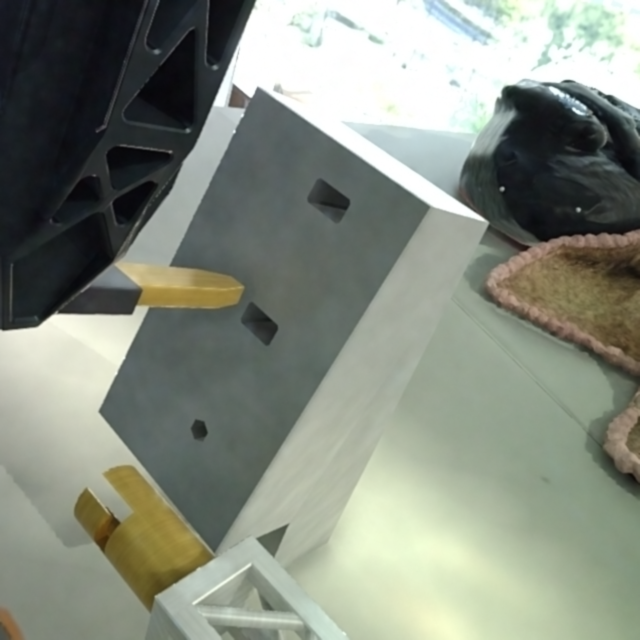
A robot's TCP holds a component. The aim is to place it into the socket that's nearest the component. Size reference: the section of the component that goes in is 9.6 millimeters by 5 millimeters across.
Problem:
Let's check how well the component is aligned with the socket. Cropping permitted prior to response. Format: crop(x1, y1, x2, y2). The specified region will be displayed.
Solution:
crop(80, 180, 300, 400)
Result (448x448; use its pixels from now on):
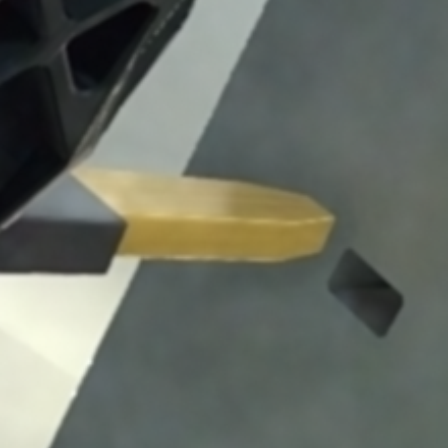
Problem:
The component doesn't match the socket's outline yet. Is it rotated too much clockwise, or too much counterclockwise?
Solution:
It's rotated too much counterclockwise.
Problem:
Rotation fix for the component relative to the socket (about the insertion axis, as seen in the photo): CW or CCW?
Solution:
CW
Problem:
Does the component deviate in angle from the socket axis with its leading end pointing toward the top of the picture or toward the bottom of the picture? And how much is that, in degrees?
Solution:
1 degree down
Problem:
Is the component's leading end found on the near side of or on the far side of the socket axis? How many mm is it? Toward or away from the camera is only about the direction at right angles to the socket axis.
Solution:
2 mm to the far side
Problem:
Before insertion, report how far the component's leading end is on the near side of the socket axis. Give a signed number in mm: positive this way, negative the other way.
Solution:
-2
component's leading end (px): [314, 224]
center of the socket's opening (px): [364, 292]
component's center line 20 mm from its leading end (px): [187, 217]
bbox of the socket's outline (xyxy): [324, 244, 406, 341]
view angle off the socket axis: 39 degrees
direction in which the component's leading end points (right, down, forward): [0.54, 0.00, 0.84]
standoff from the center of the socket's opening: 6 mm
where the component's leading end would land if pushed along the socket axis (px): [349, 225]
